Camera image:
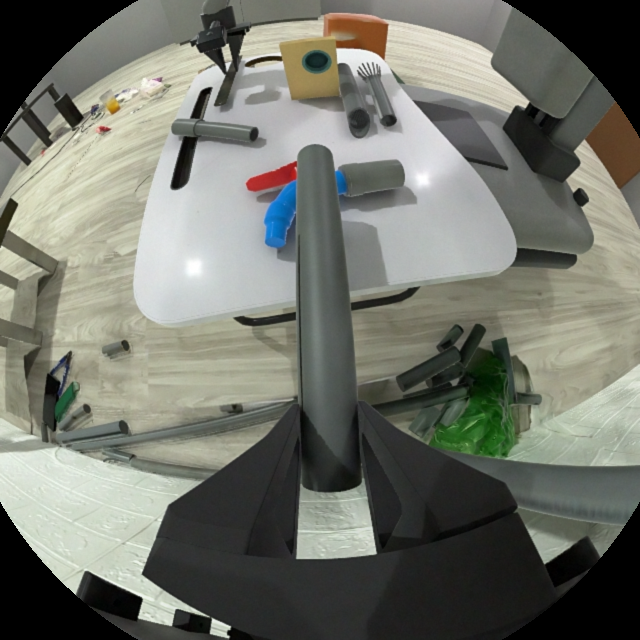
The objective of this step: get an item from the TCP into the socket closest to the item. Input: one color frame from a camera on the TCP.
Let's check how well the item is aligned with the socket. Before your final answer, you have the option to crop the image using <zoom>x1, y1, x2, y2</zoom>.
<zoom>200, 30, 470, 300</zoom>
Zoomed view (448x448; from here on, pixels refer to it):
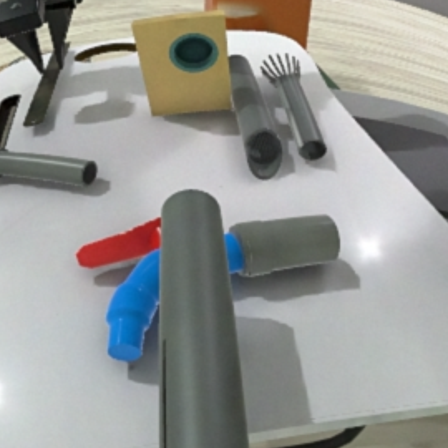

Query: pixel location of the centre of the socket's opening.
[193, 53]

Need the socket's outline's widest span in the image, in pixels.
40 px

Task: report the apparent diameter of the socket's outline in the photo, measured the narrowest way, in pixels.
32 px

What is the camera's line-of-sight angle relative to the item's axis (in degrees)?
35°

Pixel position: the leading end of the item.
[190, 212]

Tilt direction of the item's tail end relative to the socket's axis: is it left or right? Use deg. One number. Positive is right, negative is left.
1

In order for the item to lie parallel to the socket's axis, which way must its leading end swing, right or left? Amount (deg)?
Right, 1°

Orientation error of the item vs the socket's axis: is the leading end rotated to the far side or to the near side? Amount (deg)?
Far side, 5°

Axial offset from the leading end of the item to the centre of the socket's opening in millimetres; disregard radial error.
Can't tell exactly at this size: probably 201 to 242 mm. A closer look would help.

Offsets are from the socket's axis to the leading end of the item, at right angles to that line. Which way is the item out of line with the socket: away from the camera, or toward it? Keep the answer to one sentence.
It is out of line away from the camera.

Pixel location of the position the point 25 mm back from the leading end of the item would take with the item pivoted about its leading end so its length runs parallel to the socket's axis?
[191, 248]

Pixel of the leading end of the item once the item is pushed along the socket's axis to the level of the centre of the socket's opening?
[188, 63]

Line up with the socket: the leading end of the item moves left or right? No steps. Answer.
Right

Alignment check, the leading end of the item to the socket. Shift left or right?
Right

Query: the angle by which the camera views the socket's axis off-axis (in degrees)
18°

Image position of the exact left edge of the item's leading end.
[161, 214]
